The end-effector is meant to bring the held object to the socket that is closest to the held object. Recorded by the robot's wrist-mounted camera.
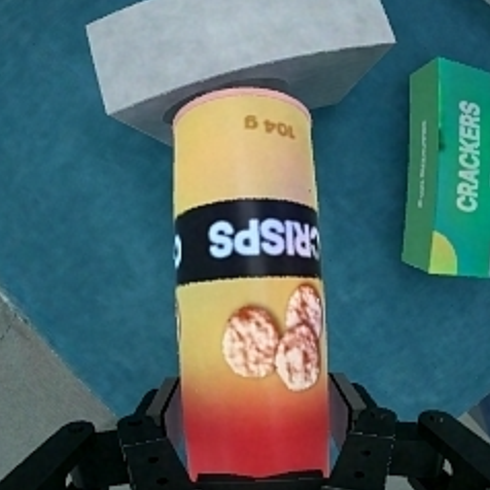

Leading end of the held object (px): (242, 125)
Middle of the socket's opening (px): (225, 102)
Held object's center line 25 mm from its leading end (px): (244, 176)
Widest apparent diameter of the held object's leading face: 138 px
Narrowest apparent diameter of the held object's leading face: 68 px
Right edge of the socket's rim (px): (288, 87)
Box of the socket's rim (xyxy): [162, 77, 288, 125]
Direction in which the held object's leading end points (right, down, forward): [-0.05, -1.00, 0.01]
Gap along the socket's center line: 18 mm
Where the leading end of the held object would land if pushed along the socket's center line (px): (231, 89)
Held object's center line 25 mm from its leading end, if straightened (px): (257, 178)
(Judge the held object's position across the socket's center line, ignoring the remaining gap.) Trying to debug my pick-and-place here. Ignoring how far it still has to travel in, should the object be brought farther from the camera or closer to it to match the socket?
Farther
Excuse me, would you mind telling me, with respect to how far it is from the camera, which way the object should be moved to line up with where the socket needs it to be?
Farther from the camera
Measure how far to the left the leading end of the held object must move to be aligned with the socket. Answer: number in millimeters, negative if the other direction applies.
+4
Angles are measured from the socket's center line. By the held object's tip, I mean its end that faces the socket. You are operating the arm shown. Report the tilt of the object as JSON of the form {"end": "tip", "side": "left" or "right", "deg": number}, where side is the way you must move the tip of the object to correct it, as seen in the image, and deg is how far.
{"end": "tip", "side": "left", "deg": 12}
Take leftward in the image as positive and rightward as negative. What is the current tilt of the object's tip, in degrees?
-12°
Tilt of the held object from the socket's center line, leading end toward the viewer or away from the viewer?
Away
